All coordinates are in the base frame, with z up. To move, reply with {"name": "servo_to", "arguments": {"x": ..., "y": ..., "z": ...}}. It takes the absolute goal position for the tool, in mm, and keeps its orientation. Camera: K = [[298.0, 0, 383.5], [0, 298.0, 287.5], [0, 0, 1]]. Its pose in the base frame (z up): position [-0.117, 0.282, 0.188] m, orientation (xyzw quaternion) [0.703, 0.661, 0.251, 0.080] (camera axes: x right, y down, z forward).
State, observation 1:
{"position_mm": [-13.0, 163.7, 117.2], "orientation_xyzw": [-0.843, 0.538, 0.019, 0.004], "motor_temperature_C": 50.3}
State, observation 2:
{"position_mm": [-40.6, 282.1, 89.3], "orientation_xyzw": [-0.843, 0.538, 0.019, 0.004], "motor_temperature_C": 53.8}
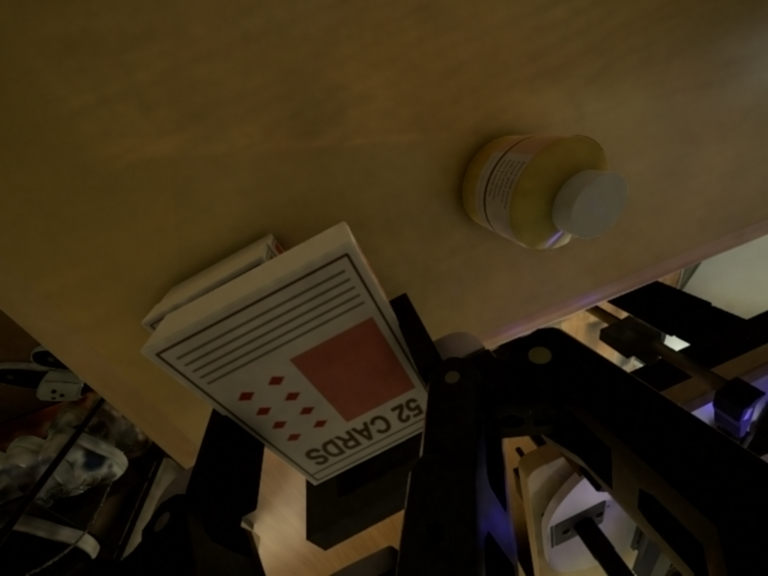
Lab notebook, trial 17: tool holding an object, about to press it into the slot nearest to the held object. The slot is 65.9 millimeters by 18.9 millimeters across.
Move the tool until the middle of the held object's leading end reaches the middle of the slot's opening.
{"name": "servo_to", "arguments": {"x": -9.3, "y": 290.8, "z": 78.7}}

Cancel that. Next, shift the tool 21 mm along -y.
{"name": "servo_to", "arguments": {"x": -40.6, "y": 261.1, "z": 89.3}}
